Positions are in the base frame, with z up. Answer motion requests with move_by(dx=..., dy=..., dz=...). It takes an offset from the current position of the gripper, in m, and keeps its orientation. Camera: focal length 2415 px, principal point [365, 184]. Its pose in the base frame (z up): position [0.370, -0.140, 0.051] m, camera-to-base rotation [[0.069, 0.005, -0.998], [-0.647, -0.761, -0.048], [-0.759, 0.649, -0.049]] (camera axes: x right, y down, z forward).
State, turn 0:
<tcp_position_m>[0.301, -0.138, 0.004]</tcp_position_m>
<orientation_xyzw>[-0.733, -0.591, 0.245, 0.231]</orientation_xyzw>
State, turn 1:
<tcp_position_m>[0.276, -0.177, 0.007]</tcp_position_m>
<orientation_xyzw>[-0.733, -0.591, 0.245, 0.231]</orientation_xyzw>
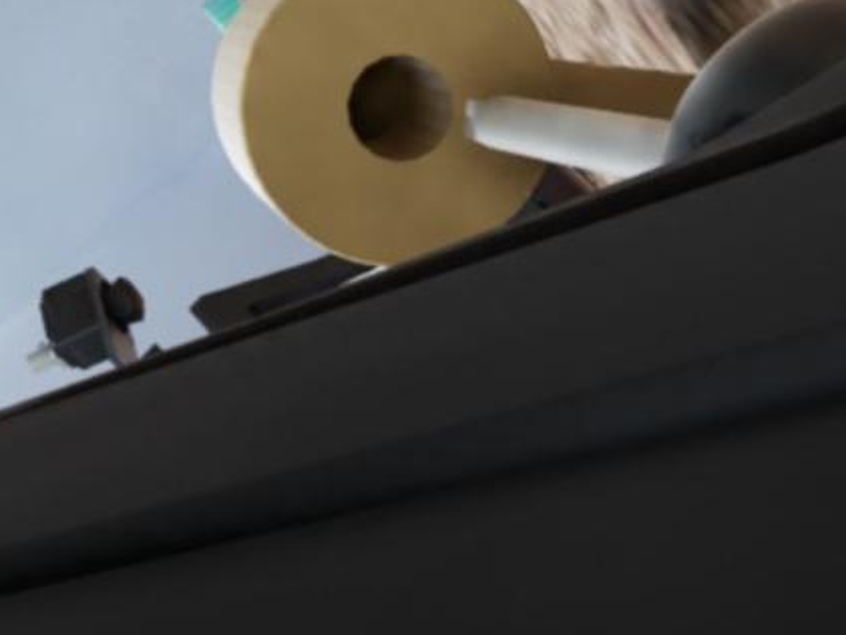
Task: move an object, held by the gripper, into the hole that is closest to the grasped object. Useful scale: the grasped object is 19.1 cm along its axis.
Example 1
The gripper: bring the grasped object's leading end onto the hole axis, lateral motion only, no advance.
move_by(dx=0.000, dy=0.005, dz=0.005)

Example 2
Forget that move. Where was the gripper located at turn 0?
[0.301, -0.138, 0.004]
